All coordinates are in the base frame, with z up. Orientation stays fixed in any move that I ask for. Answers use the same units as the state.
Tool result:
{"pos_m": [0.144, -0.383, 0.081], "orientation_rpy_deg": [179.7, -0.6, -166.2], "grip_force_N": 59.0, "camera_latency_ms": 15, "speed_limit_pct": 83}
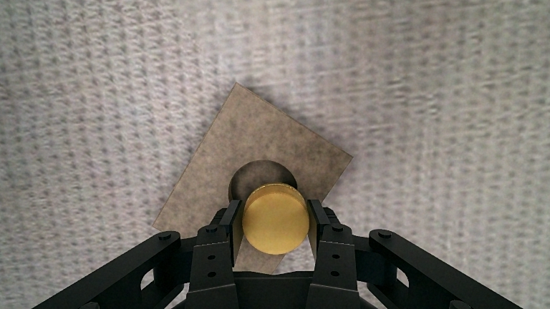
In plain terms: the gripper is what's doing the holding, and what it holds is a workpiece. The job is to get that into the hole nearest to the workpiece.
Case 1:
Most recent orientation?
[179.7, -0.6, -166.2]
